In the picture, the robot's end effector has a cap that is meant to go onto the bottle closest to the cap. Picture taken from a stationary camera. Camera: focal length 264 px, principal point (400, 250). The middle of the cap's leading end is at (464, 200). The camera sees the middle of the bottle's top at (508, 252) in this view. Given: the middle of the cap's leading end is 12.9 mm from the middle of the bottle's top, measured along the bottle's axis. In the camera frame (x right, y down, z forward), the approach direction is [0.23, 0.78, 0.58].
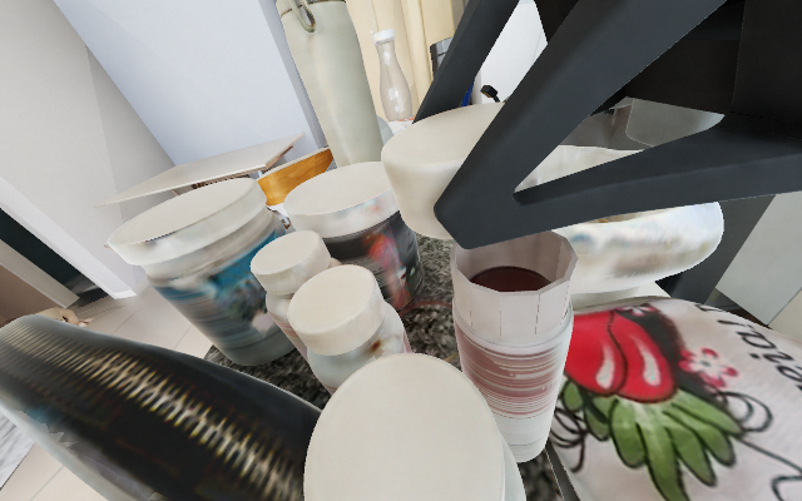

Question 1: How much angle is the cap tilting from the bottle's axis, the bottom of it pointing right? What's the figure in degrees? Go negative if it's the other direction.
2
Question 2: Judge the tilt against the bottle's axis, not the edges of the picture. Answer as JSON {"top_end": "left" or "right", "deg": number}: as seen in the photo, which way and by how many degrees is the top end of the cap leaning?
{"top_end": "left", "deg": 2}
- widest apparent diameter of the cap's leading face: 136 px
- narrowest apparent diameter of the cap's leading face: 71 px
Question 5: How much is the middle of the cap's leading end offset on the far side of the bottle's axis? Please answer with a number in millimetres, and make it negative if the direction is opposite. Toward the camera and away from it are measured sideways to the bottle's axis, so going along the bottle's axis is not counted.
10.7
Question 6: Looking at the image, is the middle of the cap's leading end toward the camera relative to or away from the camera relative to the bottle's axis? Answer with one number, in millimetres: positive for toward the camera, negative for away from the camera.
-10.7
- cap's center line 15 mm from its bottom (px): (457, 153)
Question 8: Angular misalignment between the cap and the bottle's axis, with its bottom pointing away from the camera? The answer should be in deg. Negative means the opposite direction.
5
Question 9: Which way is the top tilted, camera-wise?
Toward the camera.
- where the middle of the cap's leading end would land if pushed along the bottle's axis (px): (467, 234)
